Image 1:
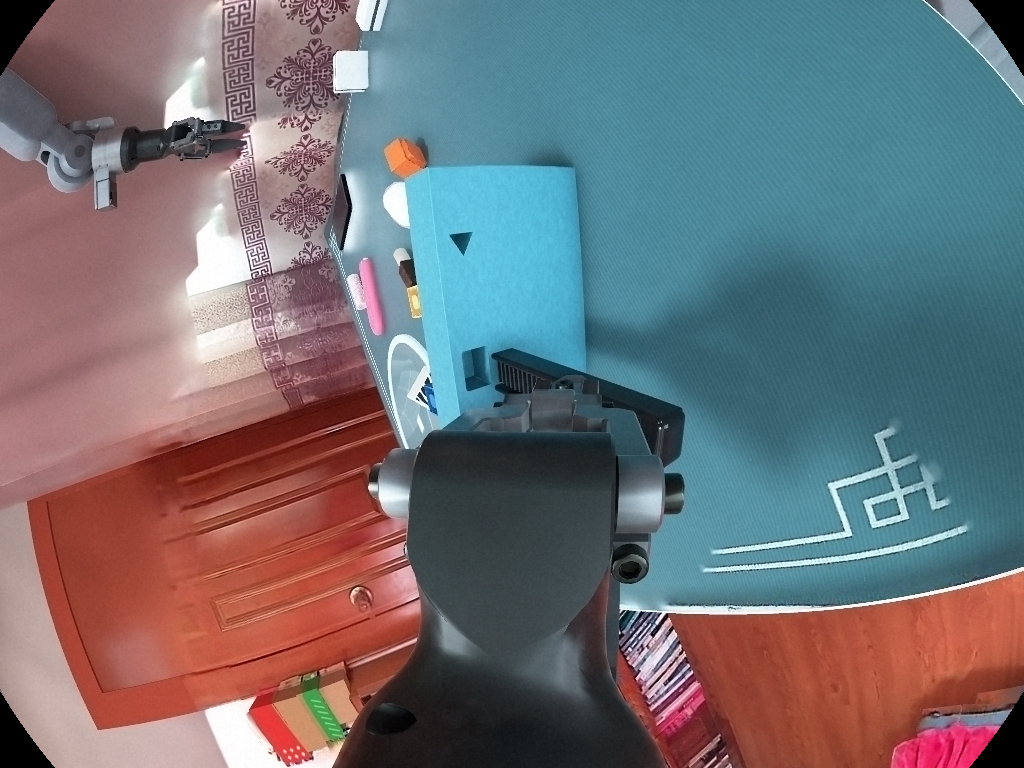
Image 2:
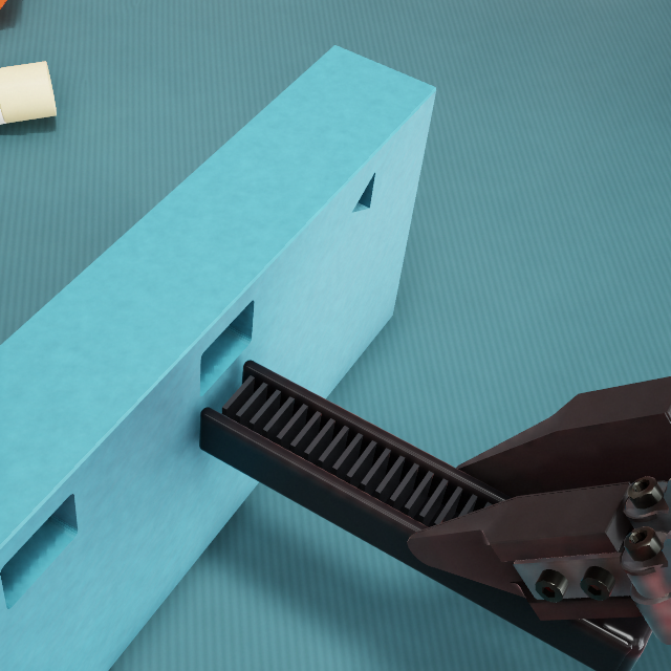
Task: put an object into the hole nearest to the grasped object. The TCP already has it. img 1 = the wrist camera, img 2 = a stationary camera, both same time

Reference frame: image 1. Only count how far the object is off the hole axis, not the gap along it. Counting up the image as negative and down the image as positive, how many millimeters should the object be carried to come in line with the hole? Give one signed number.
+5.5 mm
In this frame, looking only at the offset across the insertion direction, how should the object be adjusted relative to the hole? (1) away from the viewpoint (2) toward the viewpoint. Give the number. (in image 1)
2
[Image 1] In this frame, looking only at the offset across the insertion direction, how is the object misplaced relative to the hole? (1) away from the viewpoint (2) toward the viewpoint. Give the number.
1
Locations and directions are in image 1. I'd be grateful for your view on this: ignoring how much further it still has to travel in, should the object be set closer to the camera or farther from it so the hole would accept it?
closer
